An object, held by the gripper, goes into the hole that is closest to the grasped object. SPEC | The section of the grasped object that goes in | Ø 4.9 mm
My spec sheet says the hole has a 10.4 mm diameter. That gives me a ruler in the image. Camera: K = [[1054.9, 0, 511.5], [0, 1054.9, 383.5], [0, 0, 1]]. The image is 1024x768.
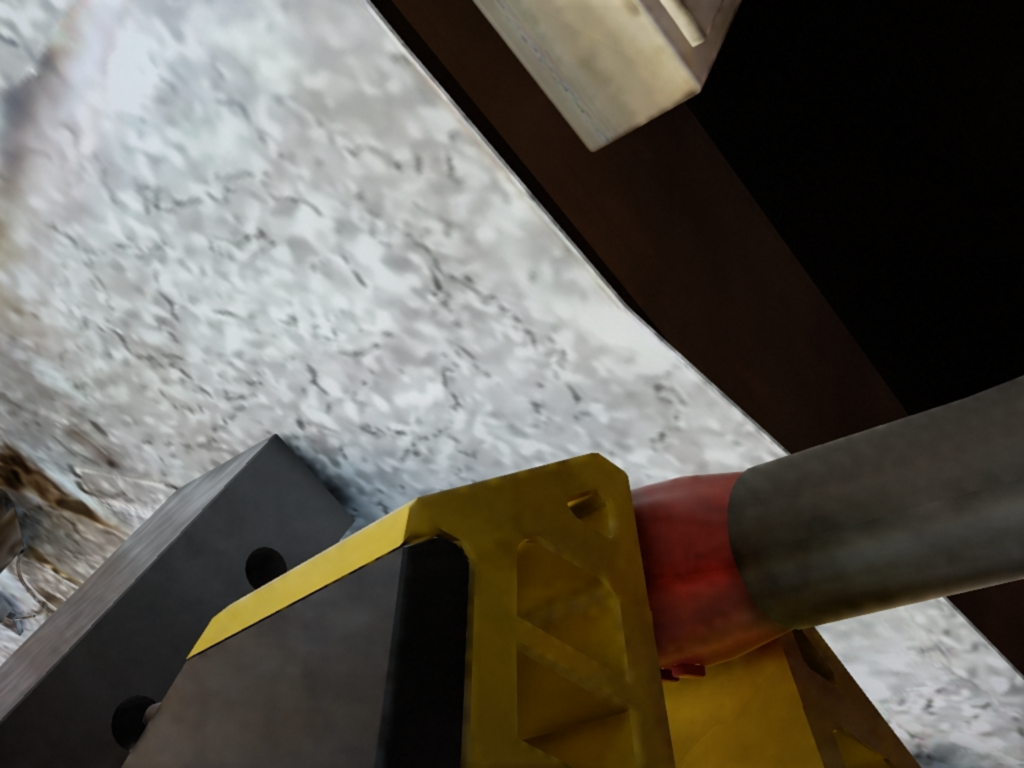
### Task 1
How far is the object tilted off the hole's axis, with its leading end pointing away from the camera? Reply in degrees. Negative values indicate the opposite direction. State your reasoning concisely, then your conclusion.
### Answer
If it were straight, the object would be seen about 25° from end-on
It's seen about 22° from end-on
Its tail end leans 25 - 22 = 3° towards the camera, so its leading end points away from the camera
Answer: 3

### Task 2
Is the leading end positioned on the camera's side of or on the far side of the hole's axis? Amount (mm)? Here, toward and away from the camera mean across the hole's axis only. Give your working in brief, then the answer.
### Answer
Leading end at [142, 721], hole at [138, 723]
Gap along the axis ≈ 2.3 mm
Pushed straight in, it lands at [137, 722]
Its miss has a component of 0.7 px towards the camera
Scale that way ≈ 5.1 px/mm
Offset = 0.7 / 5.1 = 0.1 mm
Answer: camera's side, 0.1 mm
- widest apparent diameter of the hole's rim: 57 px
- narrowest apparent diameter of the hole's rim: 52 px
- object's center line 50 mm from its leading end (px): [265, 687]
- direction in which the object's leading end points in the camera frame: [-0.64, 0.33, 0.70]
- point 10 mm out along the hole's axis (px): [161, 717]
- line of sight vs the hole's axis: 24°
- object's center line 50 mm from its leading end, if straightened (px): [277, 686]
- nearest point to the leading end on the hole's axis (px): [143, 722]
